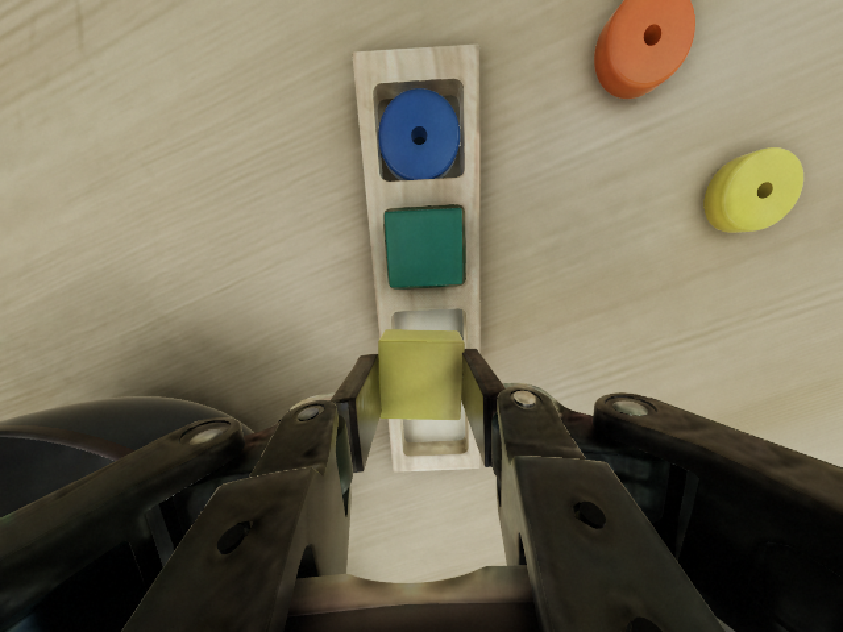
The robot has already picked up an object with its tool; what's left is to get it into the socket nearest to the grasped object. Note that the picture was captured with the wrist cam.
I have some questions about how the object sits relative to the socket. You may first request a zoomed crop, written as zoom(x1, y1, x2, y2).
zoom(310, 210, 510, 410)
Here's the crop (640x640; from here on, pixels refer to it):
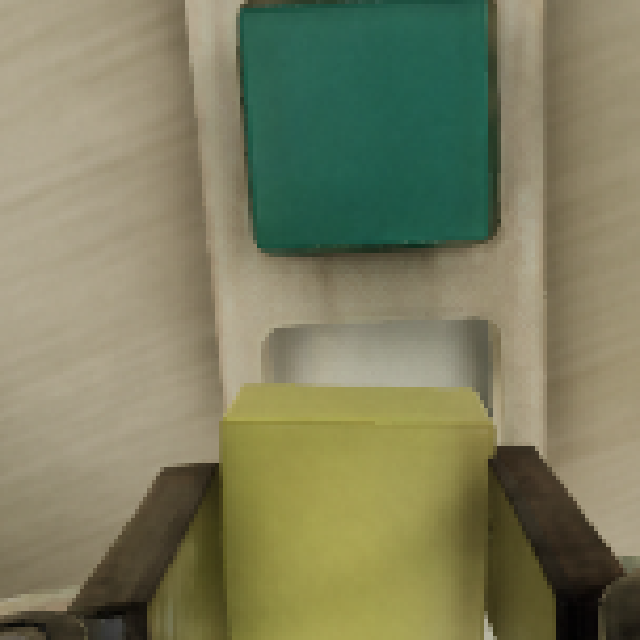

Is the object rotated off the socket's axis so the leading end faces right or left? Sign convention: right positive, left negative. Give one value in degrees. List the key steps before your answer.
Leading end at (355, 497)
10 mm back along its center line: (355, 528)
If it were straight, that would be at (355, 530)
The difference has a component of 0.6 px right
At about 7.96 px/mm, that's 0.6 / 7.96 = 0.1 mm
Its tail end leans asin(0.1 / 10) = 1° that way, so its leading end points left
Final answer: -1

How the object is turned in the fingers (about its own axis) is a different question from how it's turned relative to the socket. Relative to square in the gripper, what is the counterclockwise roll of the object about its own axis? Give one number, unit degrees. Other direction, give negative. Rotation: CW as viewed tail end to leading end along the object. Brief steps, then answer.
Across its leading end, its midline runs from (240, 495) to (470, 499)
Square in the fingers, that would run from (240, 504) to (470, 490)
So it's rolled about 5° clockwise
Final answer: -5

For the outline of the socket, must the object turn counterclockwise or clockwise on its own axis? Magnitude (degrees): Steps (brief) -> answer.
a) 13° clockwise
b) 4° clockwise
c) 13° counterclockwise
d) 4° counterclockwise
Across its leading end, its midline runs from (240, 495) to (470, 499)
Matched to the socket, that would run from (240, 503) to (470, 491)
So it's rolled about 4° clockwise
Final answer: d

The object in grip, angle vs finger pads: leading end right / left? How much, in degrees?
0°

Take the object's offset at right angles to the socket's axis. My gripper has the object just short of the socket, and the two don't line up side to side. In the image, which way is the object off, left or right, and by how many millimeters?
Left, 5.0 mm

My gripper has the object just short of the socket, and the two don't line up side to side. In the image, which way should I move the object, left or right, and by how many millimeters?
Right, 5.0 mm
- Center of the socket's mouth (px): (386, 434)
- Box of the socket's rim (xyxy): [259, 314, 506, 545]
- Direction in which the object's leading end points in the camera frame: [0.00, -0.19, 0.98]
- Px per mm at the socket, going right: 5.9
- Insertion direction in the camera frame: [0.00, -0.23, 0.97]
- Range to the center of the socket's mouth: 13.7 cm
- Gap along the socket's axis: 25.9 mm
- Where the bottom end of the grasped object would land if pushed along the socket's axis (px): (356, 433)
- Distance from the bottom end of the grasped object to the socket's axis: 5.0 mm
